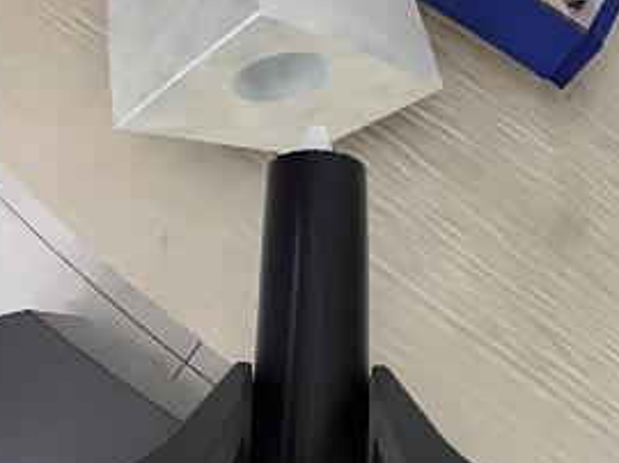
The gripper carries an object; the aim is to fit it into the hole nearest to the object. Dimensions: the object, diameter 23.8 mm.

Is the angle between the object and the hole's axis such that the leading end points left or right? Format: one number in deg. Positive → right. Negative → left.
11.7

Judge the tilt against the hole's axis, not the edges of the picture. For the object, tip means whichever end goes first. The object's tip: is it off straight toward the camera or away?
Away, by 10.9°.

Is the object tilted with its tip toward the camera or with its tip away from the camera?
It's tilted 10.9° with its tip away from the camera.
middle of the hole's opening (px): (283,78)
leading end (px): (317,129)
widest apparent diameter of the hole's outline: 104 px
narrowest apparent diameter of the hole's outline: 47 px
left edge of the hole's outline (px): (232,90)
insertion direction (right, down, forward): [-0.19, -0.95, 0.24]
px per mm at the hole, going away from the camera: 1.7
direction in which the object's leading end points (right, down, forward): [0.03, -0.91, 0.40]
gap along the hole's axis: 0.0161 m
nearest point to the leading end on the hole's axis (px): (295,136)
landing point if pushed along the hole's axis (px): (304,71)
